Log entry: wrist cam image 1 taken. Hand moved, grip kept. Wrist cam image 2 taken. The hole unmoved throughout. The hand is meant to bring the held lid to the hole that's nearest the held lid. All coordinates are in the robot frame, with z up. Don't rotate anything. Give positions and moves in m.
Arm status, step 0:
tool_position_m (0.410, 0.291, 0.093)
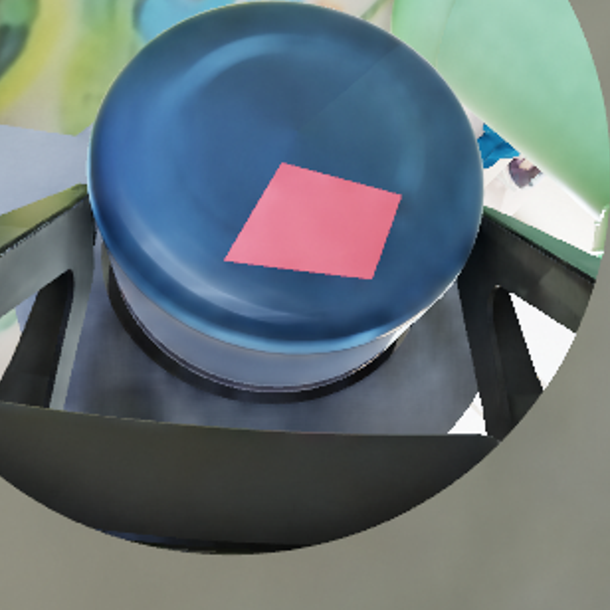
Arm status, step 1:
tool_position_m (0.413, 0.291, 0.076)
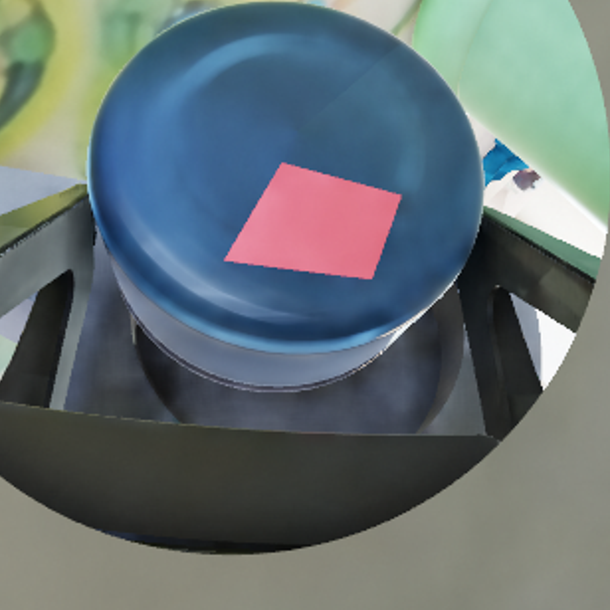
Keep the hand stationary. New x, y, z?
(0.413, 0.291, 0.076)

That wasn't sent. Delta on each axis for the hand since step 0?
(0.003, 0.000, -0.017)
